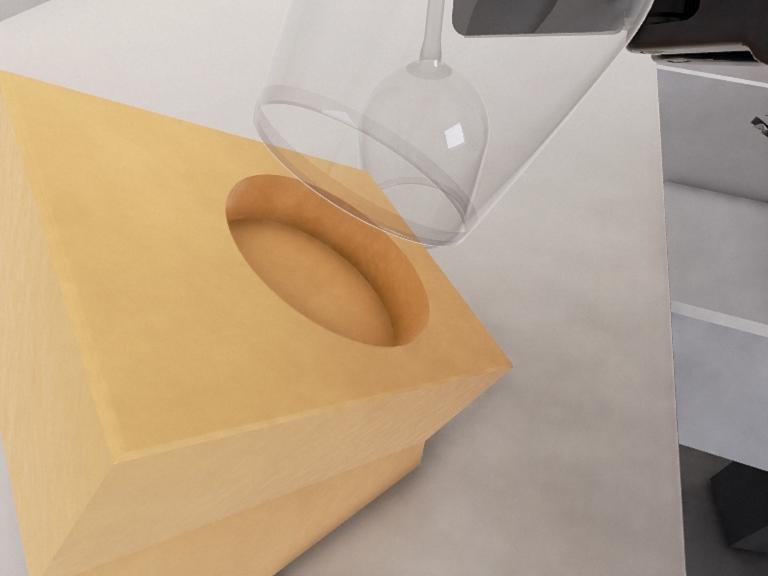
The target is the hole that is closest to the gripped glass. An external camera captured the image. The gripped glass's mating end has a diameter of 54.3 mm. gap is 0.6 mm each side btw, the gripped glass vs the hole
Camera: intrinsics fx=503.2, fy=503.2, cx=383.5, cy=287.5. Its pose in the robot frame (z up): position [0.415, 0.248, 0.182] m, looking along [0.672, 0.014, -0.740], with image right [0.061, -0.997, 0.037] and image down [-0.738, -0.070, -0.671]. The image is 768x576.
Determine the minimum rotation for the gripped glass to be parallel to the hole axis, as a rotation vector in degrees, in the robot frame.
[5, -2, -2]

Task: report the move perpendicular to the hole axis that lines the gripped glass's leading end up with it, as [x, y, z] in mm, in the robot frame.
[-2.6, -4.7, -2.4]

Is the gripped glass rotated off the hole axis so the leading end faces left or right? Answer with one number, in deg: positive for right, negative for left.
5

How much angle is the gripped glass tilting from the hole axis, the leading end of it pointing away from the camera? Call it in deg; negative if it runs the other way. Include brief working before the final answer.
Leading end at [366, 171]
30 mm back along its center line: [442, 39]
If it were straight, that would be at [454, 48]
The difference has a component of 0.4 px farther from the camera
At about 0.46 px/mm, that's 0.4 / 0.46 = 0.9 mm
Its tail end leans asin(0.9 / 30) = 2° that way, so its leading end points closer to the camera
So: -2
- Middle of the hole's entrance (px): [337, 253]
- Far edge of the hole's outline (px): [363, 214]
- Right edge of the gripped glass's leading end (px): [465, 234]
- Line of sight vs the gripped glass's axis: 72°
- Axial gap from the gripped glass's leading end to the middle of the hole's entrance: 20.2 mm
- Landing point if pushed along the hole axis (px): [318, 236]
